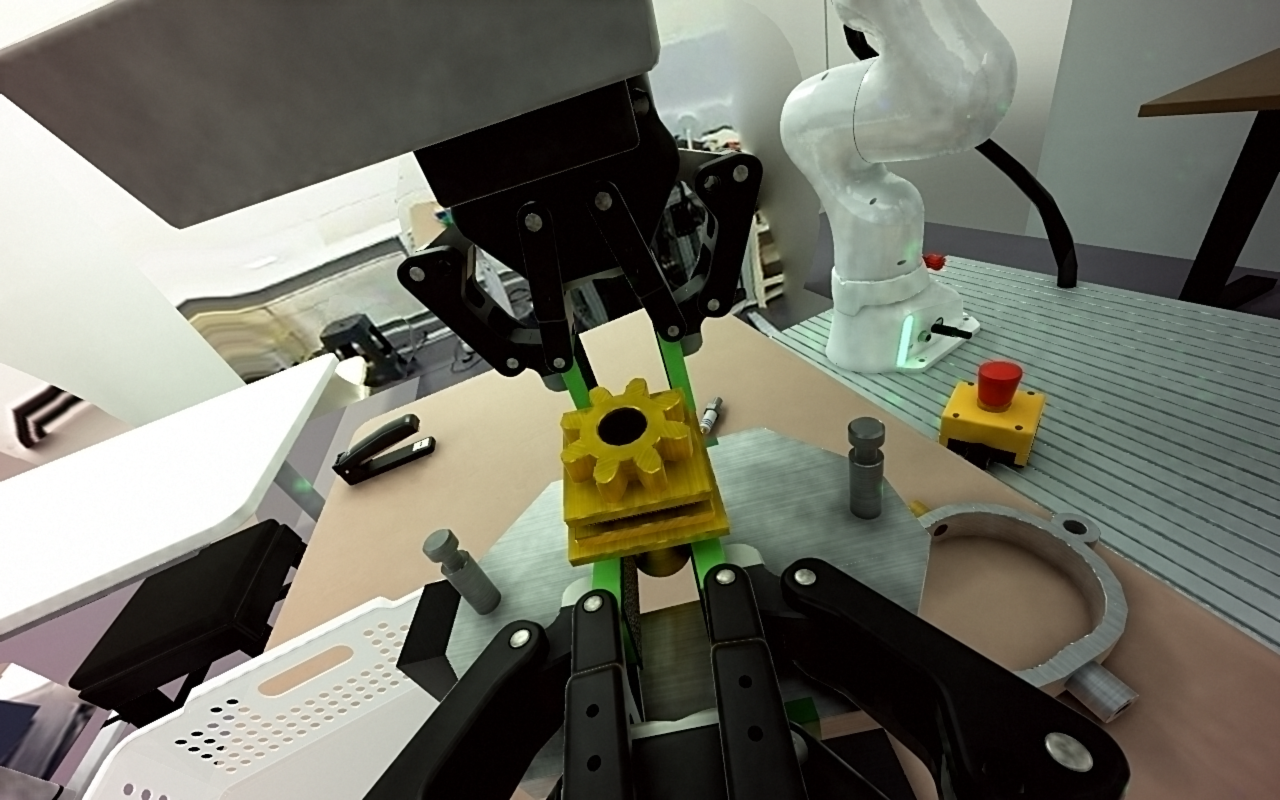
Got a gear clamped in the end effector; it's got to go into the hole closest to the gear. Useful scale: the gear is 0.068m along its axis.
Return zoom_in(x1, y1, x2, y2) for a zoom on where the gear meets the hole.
zoom_in(420, 350, 790, 720)
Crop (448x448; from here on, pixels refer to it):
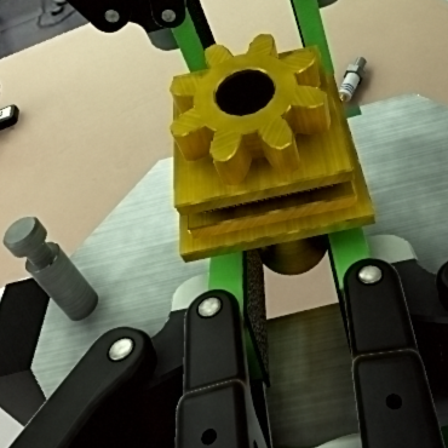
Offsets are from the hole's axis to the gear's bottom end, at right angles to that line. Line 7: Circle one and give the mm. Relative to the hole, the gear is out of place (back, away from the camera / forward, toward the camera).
Back, away from the camera, 3.0 mm
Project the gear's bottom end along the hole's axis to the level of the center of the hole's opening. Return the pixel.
(294, 244)
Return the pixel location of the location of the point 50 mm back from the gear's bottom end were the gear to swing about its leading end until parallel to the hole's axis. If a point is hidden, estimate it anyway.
(241, 113)
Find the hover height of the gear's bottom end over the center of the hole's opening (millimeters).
2.9 mm
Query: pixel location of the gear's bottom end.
(291, 238)
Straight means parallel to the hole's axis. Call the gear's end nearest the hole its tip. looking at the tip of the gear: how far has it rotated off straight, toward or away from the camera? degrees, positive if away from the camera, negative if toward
+12°
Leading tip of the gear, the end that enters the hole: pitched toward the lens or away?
Away
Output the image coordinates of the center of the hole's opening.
(302, 250)
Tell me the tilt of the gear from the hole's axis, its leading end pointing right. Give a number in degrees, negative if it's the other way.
-2
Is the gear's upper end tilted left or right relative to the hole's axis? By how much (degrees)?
Right, 2°
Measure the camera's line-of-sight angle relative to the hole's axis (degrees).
37°
